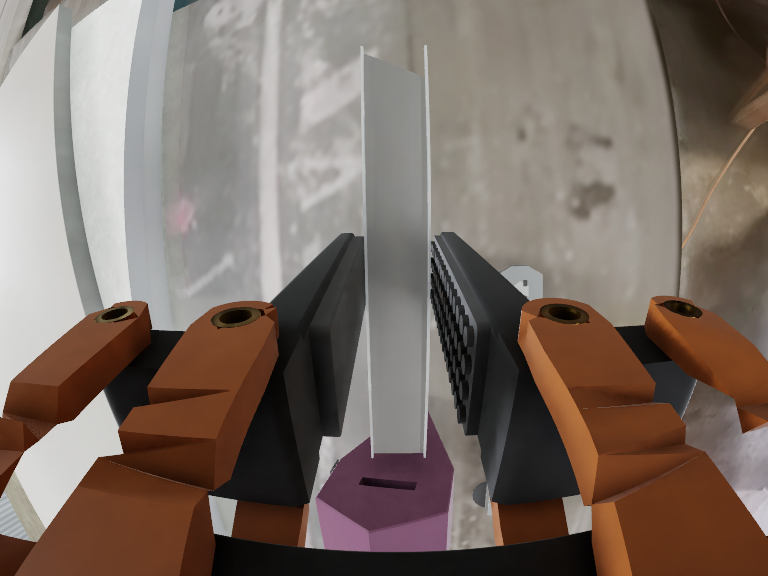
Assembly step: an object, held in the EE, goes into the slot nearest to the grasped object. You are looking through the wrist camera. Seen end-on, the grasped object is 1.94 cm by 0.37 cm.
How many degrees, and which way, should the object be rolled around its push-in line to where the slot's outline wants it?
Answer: 12° clockwise.
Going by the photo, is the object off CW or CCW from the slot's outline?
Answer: It's off 12° CCW.
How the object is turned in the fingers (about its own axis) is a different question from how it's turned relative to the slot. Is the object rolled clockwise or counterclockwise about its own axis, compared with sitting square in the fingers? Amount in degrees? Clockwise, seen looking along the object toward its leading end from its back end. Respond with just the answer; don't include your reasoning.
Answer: 0°
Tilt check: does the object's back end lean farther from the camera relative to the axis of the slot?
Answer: no
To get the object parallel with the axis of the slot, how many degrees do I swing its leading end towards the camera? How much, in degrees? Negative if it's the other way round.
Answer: +6
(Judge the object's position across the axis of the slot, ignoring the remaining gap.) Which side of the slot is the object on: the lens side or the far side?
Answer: the far side
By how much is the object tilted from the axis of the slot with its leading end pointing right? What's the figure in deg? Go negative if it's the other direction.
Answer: -2
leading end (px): (398, 455)
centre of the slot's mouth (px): (387, 483)
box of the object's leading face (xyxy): [371, 451, 425, 458]
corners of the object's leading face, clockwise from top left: (372, 451), (425, 451), (425, 457), (371, 458)
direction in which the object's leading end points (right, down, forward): [0.02, 0.97, 0.23]
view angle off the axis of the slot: 53°
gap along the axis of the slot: 10.1 mm
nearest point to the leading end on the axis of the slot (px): (386, 461)
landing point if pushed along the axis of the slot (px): (399, 477)
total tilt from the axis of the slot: 6°
